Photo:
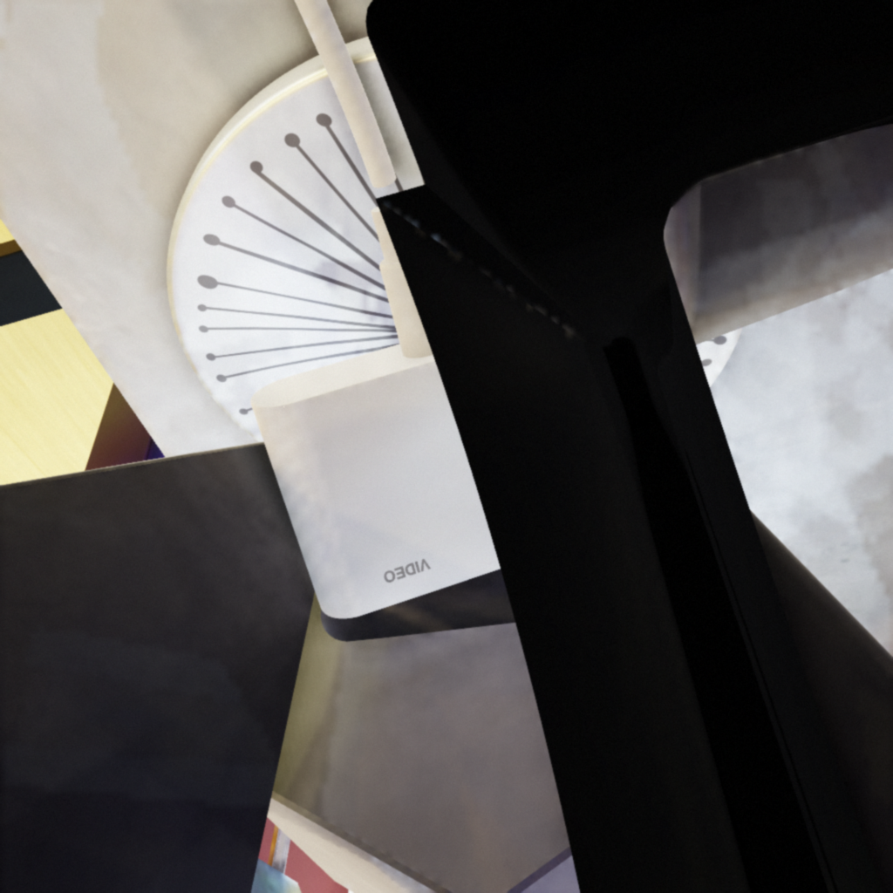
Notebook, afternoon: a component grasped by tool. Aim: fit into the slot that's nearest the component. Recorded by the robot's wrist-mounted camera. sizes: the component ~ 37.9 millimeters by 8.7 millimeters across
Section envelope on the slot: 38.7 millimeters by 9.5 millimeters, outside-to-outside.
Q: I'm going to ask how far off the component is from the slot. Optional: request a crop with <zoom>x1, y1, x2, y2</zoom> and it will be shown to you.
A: <zoom>220, 280, 760, 820</zoom>
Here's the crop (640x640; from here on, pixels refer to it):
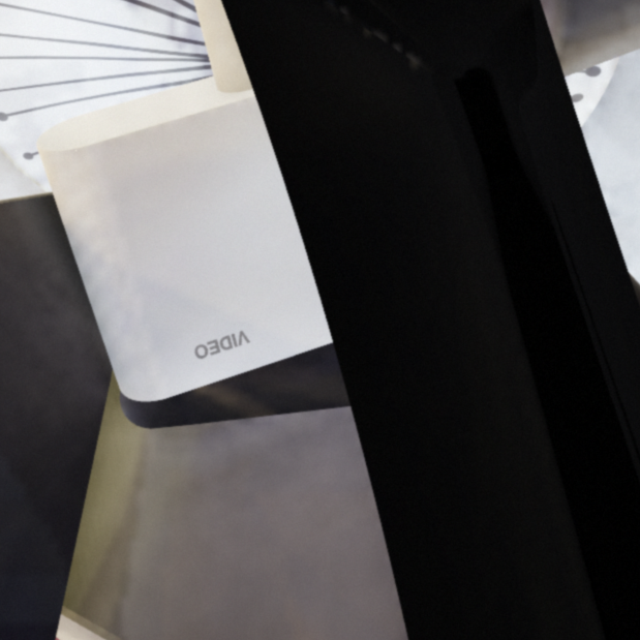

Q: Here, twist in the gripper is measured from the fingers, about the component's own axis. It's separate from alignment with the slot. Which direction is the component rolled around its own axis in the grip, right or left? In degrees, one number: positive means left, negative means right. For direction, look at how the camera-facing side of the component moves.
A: -23

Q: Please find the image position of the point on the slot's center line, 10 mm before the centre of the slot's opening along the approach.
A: x=279, y=316

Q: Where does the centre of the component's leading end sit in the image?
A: x=305, y=327

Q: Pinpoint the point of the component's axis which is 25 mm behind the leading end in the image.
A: x=248, y=92

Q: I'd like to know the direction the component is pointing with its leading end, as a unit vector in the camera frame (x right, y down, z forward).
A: [0.22, 0.88, 0.41]

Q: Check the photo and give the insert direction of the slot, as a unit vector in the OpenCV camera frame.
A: [0.21, 0.65, 0.73]

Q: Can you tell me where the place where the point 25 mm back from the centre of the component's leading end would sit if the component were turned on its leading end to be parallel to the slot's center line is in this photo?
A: x=248, y=155

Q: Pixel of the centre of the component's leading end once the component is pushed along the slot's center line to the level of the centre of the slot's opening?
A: x=316, y=363

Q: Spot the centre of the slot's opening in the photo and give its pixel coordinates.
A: x=299, y=371

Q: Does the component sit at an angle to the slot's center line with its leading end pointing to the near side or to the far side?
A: Near side

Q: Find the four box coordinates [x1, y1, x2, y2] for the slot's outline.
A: [119, 315, 488, 428]

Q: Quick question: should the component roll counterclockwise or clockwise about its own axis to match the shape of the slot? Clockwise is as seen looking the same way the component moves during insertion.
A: Clockwise

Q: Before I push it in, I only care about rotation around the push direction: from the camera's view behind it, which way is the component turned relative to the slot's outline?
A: Counterclockwise
